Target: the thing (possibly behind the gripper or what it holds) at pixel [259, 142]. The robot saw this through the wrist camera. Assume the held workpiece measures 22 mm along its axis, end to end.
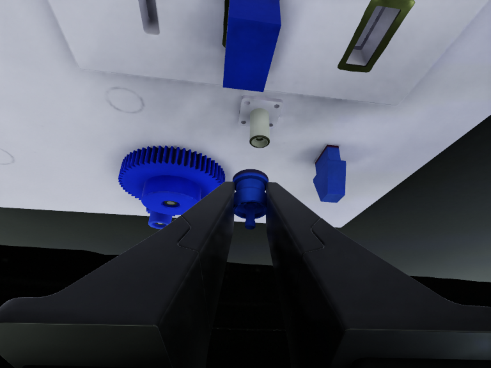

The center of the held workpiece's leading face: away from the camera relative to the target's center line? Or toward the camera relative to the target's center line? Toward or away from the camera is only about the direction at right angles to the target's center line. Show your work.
Leading end at (250,179), target at (259,142)
Gap along the axis ≈ 14.4 mm
Pushed straight on, it lands at (250,150)
Its miss has a component of 7.5 px away from the camera
Scale that way ≈ 1.37 px/mm
Offset = 7.5 / 1.37 = 5.5 mm
So: Away

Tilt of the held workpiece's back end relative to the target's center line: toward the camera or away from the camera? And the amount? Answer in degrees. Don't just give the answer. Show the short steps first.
If it were straight, the held workpiece would be seen about 61° from end-on
It's seen about 51° from end-on
Its back end leans 61 - 51 = 10° toward the camera, so its leading end points away from the camera
So: Toward, 10°

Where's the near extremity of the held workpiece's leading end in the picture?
(250,167)

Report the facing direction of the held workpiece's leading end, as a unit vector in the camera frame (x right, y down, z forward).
[0.02, -0.79, 0.61]

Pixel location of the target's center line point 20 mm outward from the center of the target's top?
(260,185)

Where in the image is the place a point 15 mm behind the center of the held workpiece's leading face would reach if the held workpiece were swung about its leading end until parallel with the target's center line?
(250,213)

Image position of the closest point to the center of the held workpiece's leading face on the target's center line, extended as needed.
(260,172)

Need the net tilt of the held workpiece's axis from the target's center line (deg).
10°
